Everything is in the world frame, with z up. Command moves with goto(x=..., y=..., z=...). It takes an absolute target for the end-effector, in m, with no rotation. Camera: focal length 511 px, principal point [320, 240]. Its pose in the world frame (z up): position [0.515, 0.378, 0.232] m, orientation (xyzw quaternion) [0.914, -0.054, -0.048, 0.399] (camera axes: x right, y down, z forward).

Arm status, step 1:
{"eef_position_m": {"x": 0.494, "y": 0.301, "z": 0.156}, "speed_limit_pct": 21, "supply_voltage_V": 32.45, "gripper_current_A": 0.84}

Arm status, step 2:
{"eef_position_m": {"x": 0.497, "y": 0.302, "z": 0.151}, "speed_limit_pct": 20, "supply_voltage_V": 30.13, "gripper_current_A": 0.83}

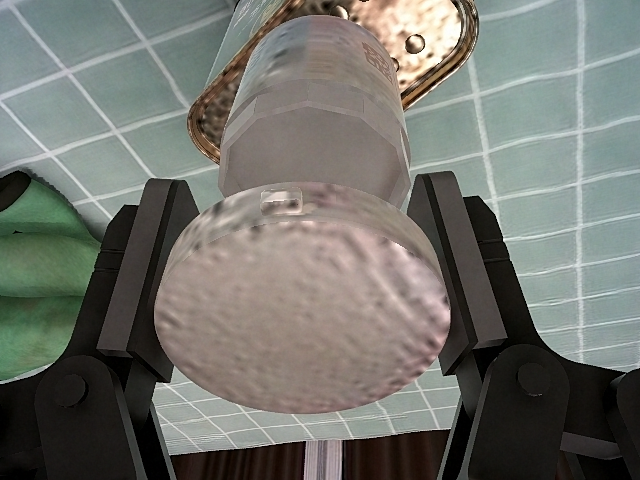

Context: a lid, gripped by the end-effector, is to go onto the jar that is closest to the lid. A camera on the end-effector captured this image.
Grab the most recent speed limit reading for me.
20%

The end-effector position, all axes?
{"x": 0.497, "y": 0.302, "z": 0.151}
